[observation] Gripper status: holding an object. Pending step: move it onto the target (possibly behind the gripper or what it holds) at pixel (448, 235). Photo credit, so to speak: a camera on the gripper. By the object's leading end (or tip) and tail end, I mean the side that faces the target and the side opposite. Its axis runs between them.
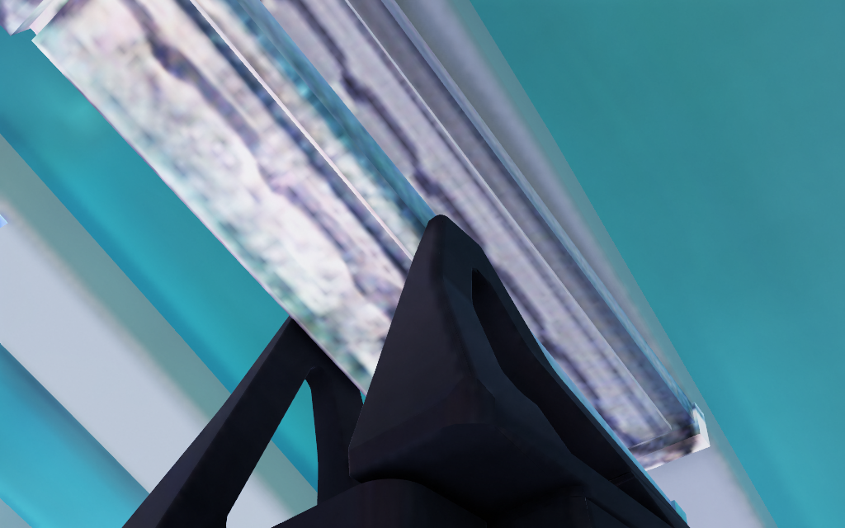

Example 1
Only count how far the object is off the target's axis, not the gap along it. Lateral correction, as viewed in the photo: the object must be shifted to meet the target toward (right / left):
Right

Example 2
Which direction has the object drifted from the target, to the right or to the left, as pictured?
It has drifted to the left.
